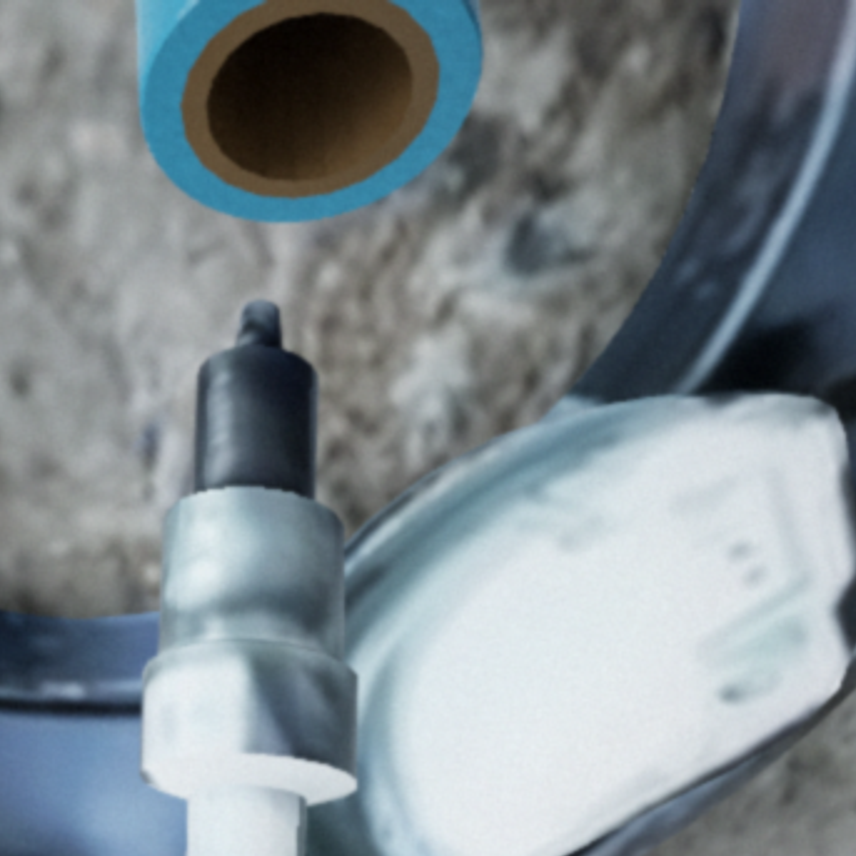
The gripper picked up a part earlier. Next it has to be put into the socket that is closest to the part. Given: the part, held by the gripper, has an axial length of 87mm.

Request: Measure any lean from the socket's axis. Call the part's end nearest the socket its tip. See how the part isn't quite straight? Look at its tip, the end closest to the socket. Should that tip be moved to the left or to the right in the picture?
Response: Left

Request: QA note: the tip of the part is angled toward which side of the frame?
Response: Right

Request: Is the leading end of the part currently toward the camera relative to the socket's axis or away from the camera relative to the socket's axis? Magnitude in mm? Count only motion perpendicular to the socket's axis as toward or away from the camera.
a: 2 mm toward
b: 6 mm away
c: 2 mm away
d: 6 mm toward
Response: d

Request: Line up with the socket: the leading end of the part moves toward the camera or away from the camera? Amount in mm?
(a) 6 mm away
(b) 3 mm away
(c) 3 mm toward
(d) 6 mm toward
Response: a

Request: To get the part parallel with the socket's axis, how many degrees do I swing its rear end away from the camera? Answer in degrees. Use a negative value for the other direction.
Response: -1
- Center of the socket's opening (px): [308, 103]
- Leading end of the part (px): [260, 311]
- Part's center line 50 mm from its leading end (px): [248, 785]
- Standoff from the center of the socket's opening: 28 mm
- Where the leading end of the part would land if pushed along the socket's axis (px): [249, 64]
